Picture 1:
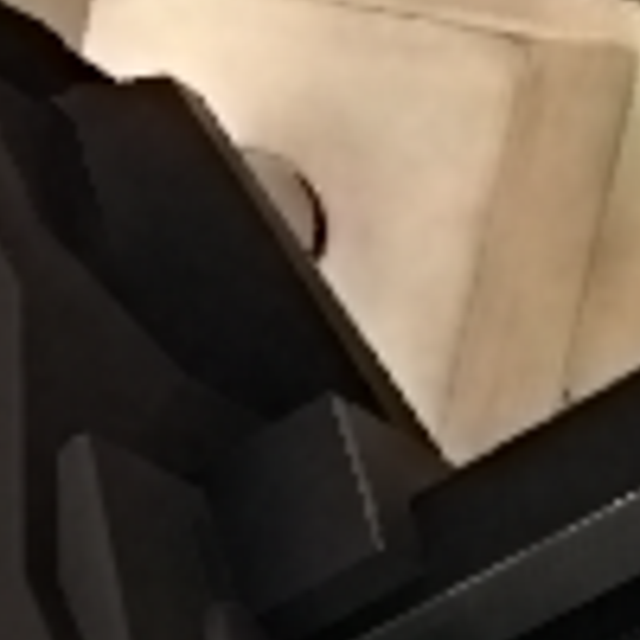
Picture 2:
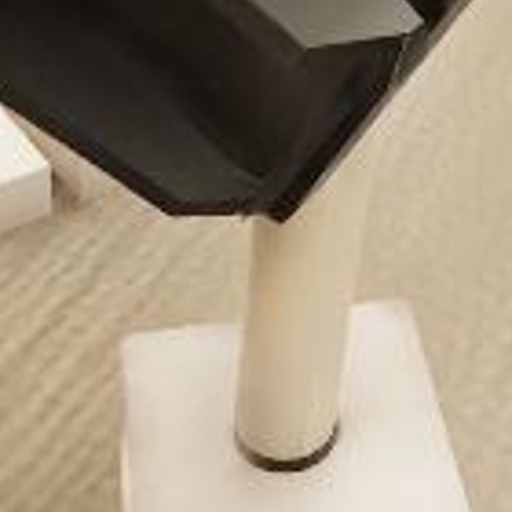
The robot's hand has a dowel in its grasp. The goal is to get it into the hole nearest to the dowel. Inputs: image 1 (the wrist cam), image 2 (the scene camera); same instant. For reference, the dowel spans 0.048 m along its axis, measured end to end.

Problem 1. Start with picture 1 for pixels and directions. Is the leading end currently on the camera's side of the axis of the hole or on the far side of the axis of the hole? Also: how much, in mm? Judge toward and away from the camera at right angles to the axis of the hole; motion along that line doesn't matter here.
camera's side, 0.4 mm
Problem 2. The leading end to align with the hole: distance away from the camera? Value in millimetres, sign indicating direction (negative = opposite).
0.4
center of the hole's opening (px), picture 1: x=253, y=229
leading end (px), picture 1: x=248, y=226
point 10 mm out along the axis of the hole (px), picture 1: x=183, y=239
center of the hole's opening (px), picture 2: x=286, y=428
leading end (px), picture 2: x=284, y=419
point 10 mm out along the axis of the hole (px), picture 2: x=290, y=349
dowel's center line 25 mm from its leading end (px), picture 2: x=307, y=220
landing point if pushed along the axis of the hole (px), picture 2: x=283, y=432
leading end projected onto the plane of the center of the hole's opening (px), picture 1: x=258, y=224
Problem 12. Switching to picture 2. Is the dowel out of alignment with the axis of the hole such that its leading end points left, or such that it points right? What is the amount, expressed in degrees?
left, 2°
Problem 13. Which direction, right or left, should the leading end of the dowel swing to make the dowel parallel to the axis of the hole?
right
